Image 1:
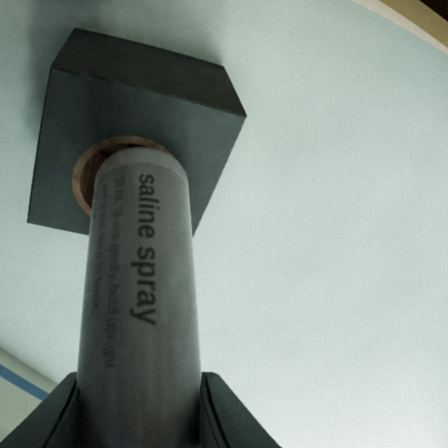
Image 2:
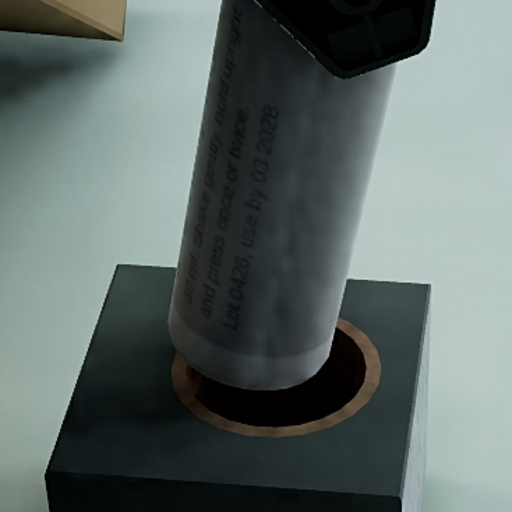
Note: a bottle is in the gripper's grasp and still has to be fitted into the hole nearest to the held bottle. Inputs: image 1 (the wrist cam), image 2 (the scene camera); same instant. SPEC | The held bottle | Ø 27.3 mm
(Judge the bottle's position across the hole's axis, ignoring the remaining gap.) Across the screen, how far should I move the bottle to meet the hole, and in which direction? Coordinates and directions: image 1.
4.1 mm to the left

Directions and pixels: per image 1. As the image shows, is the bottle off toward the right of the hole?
Yes

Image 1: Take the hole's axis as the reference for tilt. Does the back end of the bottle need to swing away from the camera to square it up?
No

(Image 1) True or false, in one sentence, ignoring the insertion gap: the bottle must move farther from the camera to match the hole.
True, it must move farther from the camera.

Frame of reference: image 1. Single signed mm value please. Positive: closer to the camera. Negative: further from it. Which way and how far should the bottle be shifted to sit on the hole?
-4.4
